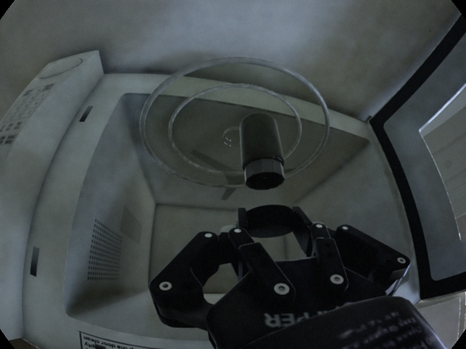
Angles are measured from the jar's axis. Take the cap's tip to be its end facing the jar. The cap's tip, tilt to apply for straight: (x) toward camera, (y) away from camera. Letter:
x
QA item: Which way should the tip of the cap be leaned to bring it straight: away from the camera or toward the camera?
The tip should be leaned 3° toward the camera.
